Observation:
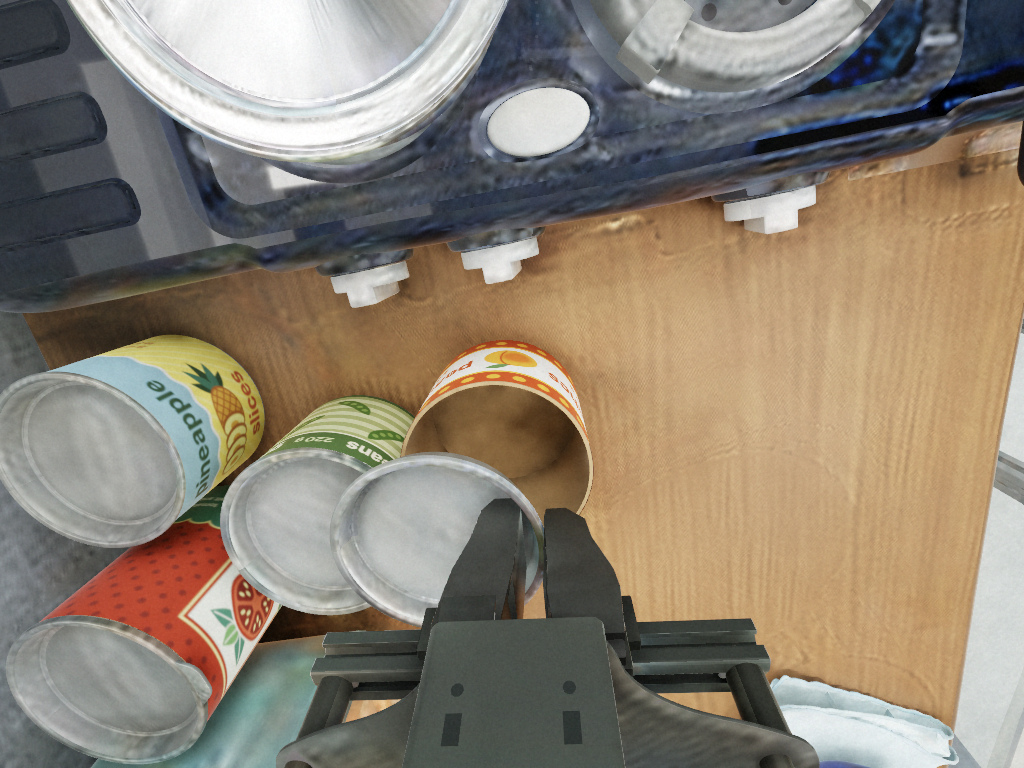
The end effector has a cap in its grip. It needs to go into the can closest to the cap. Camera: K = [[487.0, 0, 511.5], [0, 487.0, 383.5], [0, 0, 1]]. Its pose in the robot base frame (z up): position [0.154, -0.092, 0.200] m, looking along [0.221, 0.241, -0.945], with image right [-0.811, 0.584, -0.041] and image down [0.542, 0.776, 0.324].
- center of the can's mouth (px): (496,472)
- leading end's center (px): (443,532)
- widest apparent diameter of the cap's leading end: 189 px
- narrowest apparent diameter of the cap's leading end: 147 px
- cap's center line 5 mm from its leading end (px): (440,543)
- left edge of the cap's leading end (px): (350,512)
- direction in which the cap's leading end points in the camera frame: [0.06, -0.40, 0.92]
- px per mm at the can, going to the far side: 2.6
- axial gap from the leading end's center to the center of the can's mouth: 14.9 mm
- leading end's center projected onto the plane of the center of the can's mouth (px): (451,506)
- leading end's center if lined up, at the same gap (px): (492,496)
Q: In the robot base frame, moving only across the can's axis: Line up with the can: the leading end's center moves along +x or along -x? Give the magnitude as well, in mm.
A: -x, 20.9 mm
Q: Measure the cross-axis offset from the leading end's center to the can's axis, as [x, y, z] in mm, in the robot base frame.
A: [-20.9, -1.7, 0.0]
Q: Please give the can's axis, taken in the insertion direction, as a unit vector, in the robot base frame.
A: [0.00, 0.00, -1.00]
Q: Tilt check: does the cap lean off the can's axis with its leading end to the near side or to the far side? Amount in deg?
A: near side, 5°
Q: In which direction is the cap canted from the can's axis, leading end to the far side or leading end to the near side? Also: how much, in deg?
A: near side, 5°
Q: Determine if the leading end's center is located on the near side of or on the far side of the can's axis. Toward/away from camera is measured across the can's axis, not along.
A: far side
